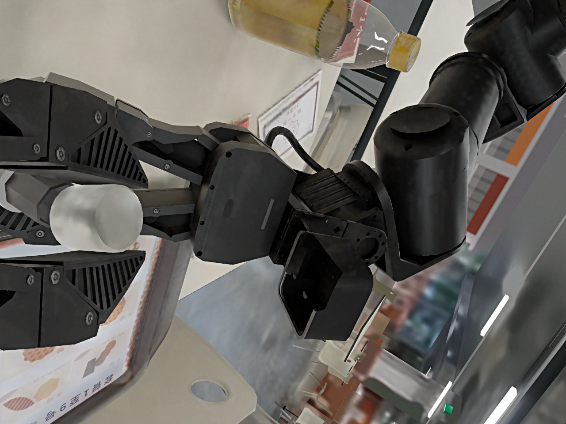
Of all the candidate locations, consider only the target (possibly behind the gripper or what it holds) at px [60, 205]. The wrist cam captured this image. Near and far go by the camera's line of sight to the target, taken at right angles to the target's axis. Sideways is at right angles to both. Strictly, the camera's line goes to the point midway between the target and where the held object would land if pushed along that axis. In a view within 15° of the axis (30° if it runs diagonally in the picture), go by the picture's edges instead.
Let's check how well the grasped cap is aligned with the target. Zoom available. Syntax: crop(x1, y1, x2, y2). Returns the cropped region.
crop(20, 130, 150, 260)
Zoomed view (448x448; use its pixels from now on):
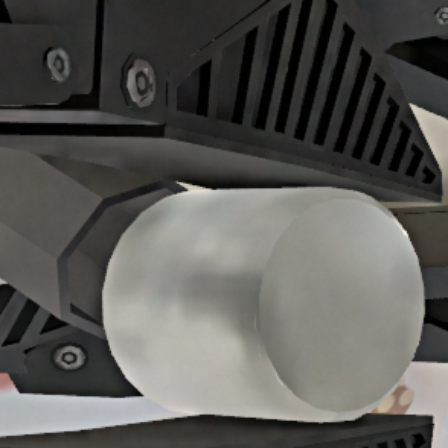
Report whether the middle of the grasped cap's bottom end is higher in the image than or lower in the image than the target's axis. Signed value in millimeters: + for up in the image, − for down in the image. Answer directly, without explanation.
0.2
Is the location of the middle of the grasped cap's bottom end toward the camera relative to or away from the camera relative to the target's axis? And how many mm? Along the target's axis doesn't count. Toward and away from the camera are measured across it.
0.2 mm toward
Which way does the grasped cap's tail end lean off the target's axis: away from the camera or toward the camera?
toward
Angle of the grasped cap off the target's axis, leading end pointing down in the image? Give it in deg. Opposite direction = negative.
21
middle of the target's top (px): (139, 260)
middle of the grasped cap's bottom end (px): (205, 302)
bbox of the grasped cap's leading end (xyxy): [102, 190, 295, 414]
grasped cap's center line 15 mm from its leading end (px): (286, 303)
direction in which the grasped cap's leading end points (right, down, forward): [-0.90, -0.01, 0.43]
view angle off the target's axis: 47°
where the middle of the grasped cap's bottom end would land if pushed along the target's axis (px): (139, 259)
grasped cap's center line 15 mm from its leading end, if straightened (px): (282, 352)
